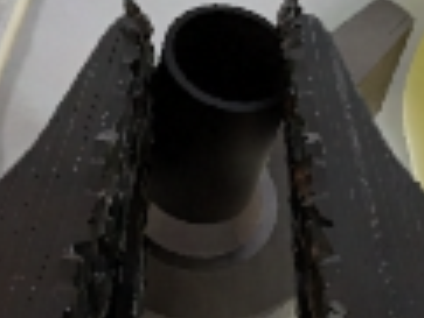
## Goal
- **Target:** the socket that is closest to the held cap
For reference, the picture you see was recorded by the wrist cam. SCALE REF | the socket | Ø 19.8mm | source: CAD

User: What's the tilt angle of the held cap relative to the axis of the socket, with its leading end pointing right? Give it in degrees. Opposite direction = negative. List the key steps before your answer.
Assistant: Leading end at x=194, y=172
20 mm back along its center line: x=223, y=80
If it were straight, that would be at x=218, y=79
The difference has a component of 4.8 px right
At about 7.58 px/mm, that's 4.8 / 7.58 = 0.6 mm
Its tail end leans asin(0.6 / 20) = 2° that way, so its leading end points left
=> -2
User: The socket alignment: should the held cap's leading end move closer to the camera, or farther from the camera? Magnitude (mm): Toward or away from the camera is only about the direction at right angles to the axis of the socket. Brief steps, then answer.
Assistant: Leading end at x=194, y=172, socket at x=194, y=192
Gap along the axis ≈ 1.8 mm
Pushed straight in, it lands at x=192, y=180
Its miss has a component of 11.2 px farther from the camera
Scale that way ≈ 5.91 px/mm
Offset = 11.2 / 5.91 = 1.9 mm
=> 1.9 mm closer
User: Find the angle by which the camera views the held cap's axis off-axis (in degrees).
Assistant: 38
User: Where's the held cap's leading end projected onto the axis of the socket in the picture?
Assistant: x=196, y=185
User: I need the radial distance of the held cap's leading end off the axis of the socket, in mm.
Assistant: 2.0
